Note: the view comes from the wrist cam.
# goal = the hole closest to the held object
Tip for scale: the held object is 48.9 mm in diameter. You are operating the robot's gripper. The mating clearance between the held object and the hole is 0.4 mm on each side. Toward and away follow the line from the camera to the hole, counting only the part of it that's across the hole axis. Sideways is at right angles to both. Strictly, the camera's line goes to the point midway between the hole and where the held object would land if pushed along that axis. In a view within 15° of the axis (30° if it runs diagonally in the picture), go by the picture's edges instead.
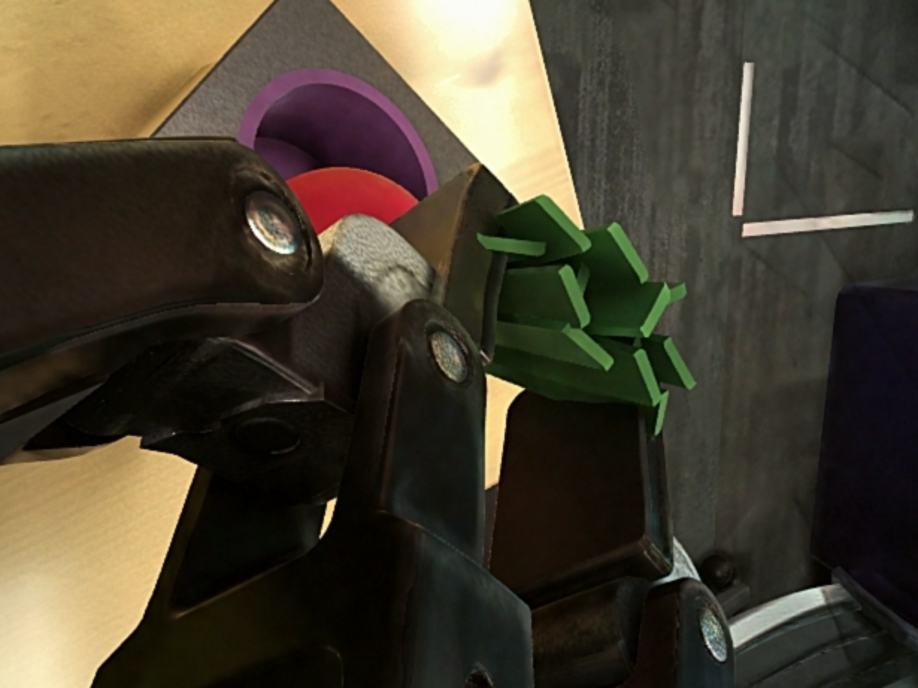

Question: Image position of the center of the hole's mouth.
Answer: (346, 181)
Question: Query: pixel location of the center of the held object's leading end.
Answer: (344, 297)
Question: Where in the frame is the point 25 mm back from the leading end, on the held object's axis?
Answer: (409, 299)
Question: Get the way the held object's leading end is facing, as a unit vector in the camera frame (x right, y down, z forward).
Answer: [-0.47, -0.04, 0.88]
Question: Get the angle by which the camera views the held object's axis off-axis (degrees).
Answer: 25
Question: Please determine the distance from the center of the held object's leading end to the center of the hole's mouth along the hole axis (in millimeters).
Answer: 26.5
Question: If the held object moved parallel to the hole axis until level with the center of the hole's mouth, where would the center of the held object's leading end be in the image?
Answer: (278, 325)
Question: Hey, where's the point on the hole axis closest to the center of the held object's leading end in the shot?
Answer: (414, 139)
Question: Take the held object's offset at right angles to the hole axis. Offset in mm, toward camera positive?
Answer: 35.9 mm
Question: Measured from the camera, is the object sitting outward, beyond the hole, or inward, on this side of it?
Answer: Inward
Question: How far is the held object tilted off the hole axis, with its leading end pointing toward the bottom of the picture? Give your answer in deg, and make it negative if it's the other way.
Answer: -9
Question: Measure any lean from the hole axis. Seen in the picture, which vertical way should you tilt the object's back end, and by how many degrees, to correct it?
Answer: Up, 9°
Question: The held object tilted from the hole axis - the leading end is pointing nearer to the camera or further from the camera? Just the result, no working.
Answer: further
